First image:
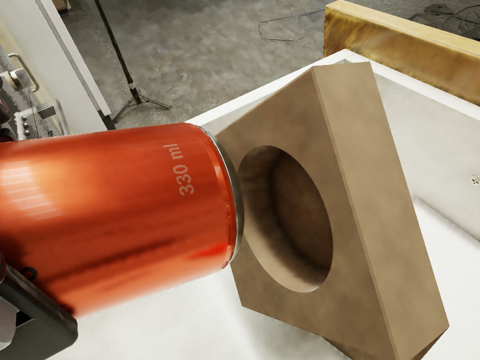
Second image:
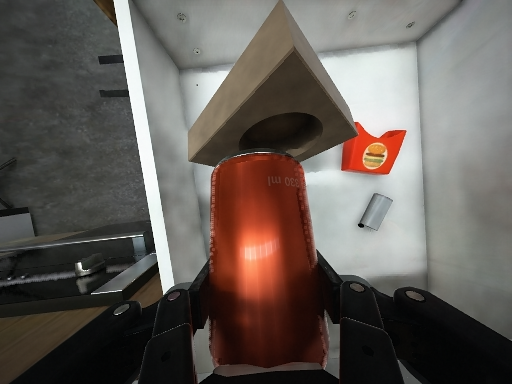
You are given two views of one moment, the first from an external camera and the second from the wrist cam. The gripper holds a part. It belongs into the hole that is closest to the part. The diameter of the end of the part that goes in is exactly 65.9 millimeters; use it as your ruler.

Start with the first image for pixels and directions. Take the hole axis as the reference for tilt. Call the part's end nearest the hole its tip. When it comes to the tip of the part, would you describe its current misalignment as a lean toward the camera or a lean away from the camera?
Toward
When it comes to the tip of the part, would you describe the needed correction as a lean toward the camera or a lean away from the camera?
Away
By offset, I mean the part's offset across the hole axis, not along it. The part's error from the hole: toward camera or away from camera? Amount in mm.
Away from camera, 10.7 mm.
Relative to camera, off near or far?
Far
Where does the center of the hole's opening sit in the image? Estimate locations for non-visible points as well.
(275, 219)
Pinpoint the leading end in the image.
(216, 193)
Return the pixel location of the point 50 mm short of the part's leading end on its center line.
(96, 221)
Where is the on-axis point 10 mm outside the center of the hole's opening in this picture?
(256, 225)
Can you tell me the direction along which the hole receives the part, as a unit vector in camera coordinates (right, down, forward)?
[0.84, -0.23, 0.49]
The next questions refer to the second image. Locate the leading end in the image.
(256, 165)
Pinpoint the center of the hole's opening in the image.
(279, 143)
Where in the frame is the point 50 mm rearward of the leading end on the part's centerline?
(261, 234)
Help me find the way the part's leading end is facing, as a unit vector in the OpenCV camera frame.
[-0.07, -0.97, 0.25]
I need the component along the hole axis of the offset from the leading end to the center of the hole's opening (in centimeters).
1.87 cm
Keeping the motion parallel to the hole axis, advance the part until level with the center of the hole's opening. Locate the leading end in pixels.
(253, 144)
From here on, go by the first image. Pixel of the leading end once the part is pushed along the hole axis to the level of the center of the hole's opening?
(250, 183)
